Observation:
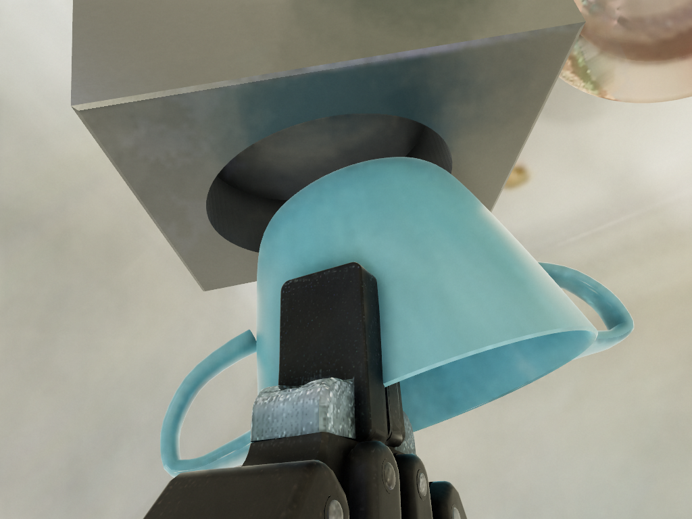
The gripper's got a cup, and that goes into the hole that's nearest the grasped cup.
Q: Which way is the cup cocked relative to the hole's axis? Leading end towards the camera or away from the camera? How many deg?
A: away, 0.9 degrees

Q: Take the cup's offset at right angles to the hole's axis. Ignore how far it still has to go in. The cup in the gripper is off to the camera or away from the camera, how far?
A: Away from the camera, 5.5 mm.

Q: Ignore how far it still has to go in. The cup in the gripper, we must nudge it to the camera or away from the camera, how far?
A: To the camera, 5.5 mm.

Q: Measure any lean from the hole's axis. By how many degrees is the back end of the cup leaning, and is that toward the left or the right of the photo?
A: 6.6°, toward the right.
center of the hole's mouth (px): (332, 198)
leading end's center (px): (356, 218)
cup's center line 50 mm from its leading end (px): (410, 356)
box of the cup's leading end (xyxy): [261, 153, 445, 268]
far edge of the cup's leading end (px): (364, 258)
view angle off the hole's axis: 58.6 degrees
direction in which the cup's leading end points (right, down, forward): [-0.32, -0.85, 0.43]
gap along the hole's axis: 6.5 mm
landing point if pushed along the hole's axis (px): (352, 202)
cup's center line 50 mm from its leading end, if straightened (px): (392, 362)
